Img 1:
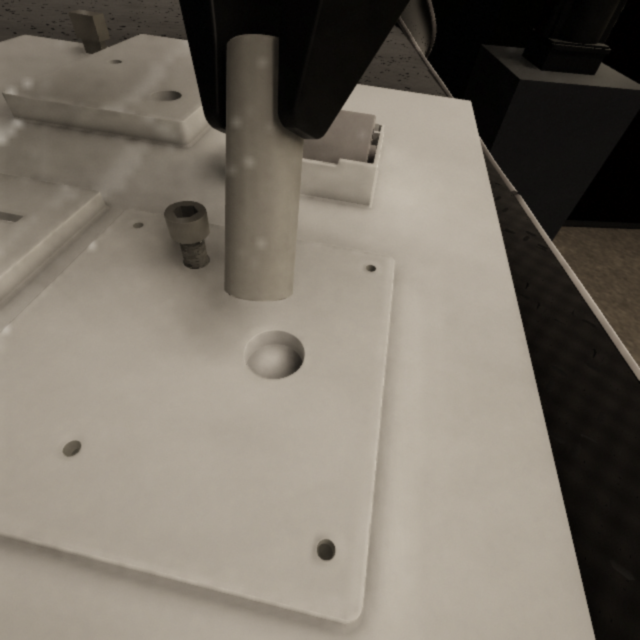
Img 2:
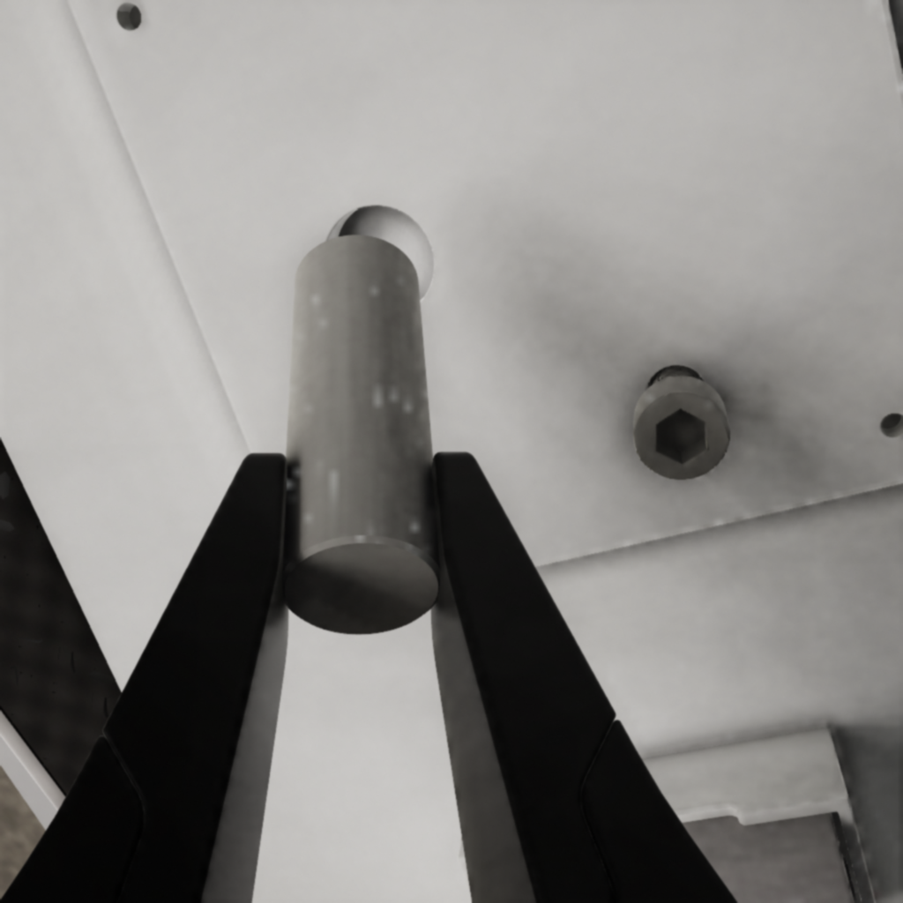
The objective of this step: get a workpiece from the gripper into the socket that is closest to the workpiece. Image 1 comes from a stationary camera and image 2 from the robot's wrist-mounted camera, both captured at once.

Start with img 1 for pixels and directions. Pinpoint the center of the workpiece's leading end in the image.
(259, 292)
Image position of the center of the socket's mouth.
(274, 353)
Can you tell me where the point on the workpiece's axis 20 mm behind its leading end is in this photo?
(262, 205)
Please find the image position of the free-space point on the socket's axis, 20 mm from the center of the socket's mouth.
(272, 305)
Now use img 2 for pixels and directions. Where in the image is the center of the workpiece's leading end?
(356, 284)
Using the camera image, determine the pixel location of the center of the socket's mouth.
(378, 263)
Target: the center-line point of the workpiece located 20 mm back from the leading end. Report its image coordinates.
(358, 388)
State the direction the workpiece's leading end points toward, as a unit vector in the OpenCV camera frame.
[-0.07, -0.72, 0.69]
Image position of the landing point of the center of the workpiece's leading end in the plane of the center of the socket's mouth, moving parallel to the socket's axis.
(396, 253)
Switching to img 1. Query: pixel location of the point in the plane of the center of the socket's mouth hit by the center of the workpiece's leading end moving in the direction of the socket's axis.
(263, 352)
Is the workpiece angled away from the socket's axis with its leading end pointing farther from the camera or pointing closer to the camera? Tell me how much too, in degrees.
29 deg closer
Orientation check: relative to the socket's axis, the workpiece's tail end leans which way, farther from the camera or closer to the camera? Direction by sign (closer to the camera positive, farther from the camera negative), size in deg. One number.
-29
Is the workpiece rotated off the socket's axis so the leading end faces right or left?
left
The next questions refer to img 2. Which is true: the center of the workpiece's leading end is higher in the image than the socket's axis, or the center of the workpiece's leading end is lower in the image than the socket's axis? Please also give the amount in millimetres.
2 mm higher
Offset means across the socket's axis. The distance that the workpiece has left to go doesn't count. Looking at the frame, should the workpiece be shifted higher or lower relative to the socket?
Lower
